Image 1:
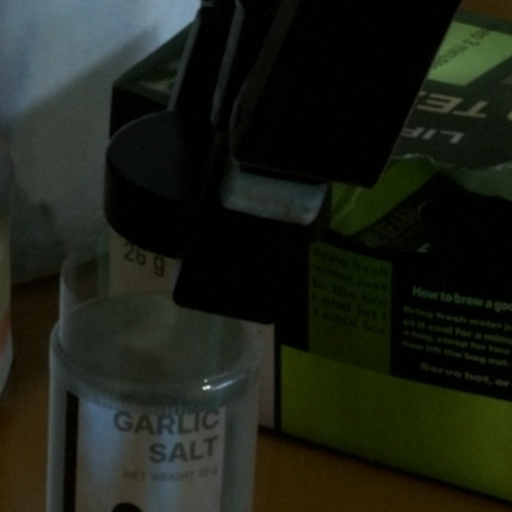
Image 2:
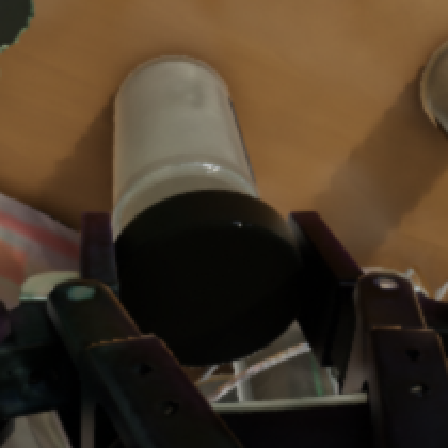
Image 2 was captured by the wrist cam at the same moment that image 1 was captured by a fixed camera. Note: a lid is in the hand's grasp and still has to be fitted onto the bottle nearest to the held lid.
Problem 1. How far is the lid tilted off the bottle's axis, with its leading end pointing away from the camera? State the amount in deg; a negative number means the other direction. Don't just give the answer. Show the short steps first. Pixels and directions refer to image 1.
If it were straight, the lid would be seen about 64° from end-on
It's seen about 62° from end-on
Its back end leans 64 - 62 = 2° nearer to the camera, so its leading end points further from the camera
=> 2
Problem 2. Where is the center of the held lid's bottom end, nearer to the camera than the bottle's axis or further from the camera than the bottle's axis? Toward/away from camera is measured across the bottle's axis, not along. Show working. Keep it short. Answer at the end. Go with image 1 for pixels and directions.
Image 1: leading end at (216, 211), bottle at (157, 336)
Image 2: leading end at (203, 267), bottle at (189, 230)
Let g be the gap along the axis, d the offset away from image 1's camera, and s the offset to the right in image 1
s ≈ 10.6 mm
In image 1 it looks 25.3 mm out along the axis: 0.88 g + 0.48 d = 25.3
In image 2 it looks 2.1 mm across the axis (right is positive): -0.96 d + 0.29 s = 2.1
Solving: g = 28.2 mm, d = 1.0 mm
=> further
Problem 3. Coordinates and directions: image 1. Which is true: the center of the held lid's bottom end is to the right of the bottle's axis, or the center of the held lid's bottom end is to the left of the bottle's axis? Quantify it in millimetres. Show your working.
Leading end at (216, 211), bottle at (157, 336)
Gap along the axis ≈ 28.3 mm
Pushed straight on, it lands at (209, 336)
Its miss has a component of 52.8 px to the right
Scale that way ≈ 4.96 px/mm
Offset = 52.8 / 4.96 = 10.6 mm
=> right, 10.6 mm
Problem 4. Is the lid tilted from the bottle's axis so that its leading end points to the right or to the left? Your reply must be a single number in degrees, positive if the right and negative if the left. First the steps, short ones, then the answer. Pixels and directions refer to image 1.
Leading end at (216, 211)
10 mm back along its center line: (219, 166)
If it were straight, that would be at (219, 165)
The difference has a component of 0.0 px to the left
At about 5.1 px/mm, that's 0.0 / 5.1 = 0.0 mm
Its back end leans asin(0.0 / 10) = 0° that way
=> 0
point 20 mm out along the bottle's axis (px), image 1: (161, 248)
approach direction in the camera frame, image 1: [-0.03, 0.86, 0.50]
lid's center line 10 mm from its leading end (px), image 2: (208, 295)
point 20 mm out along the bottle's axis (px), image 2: (195, 278)
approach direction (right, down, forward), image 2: [0.02, -0.46, 0.89]
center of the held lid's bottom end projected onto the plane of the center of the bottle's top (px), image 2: (193, 199)
